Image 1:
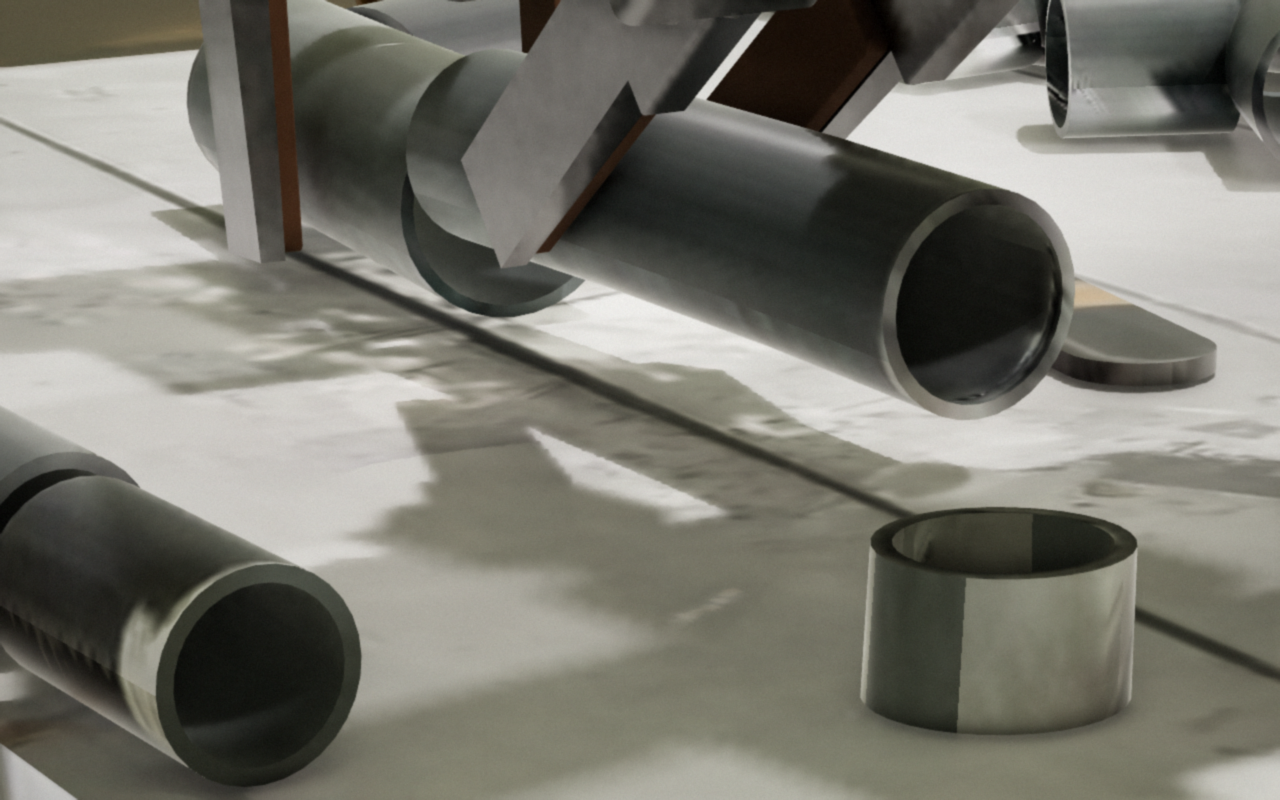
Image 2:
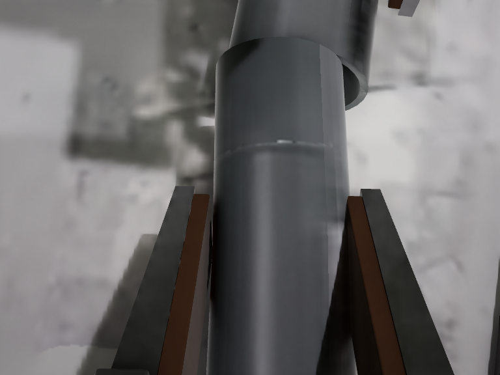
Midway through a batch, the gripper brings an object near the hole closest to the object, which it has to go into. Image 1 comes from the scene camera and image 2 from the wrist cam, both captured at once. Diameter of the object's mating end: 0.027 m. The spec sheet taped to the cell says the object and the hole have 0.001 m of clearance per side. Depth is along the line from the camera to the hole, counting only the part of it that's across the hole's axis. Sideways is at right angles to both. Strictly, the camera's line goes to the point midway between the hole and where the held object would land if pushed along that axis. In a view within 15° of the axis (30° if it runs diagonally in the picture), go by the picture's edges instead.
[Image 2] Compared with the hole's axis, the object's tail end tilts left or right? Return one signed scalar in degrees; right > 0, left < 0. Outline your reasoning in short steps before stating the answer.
Leading end at (278, 71)
50 mm back along its center line: (275, 310)
If it were straight, that would be at (239, 307)
The difference has a component of 36.5 px right
At about 5.36 px/mm, that's 36.5 / 5.36 = 6.8 mm
Its tail end leans asin(6.8 / 50) = 8° that way, so its leading end points left
=> 8
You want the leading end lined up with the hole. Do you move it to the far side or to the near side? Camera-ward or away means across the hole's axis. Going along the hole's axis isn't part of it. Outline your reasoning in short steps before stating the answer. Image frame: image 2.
Image 2: leading end at (278, 71), hole at (295, 82)
Image 1: leading end at (492, 145), hole at (511, 201)
Let g be the gap along the axis, d the offset away from image 2's camera, and s the offset to the right in image 2
s ≈ -3.9 mm
In image 2 it looks -1.6 mm out along the axis: 0.88 g + 0.47 d + 0.01 s = -1.6
In image 1 it looks -5.6 mm across the axis (down is positive): 0.87 d - 0.49 s = -5.6
Solving: g = 2.8 mm, d = -8.6 mm
=> Far side
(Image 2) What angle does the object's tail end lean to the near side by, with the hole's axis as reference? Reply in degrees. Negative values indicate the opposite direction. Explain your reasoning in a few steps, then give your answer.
If it were straight, the object would be seen about 61° from end-on
It's seen about 61° from end-on
Its tail end leans 61 - 61 = 0°
=> 0
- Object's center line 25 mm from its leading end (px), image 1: (582, 175)
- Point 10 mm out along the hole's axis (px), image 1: (537, 215)
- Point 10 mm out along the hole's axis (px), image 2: (289, 121)
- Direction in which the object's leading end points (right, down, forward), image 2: [0.03, -0.95, 0.31]
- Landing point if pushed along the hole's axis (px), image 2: (280, 60)
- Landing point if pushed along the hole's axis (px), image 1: (485, 141)
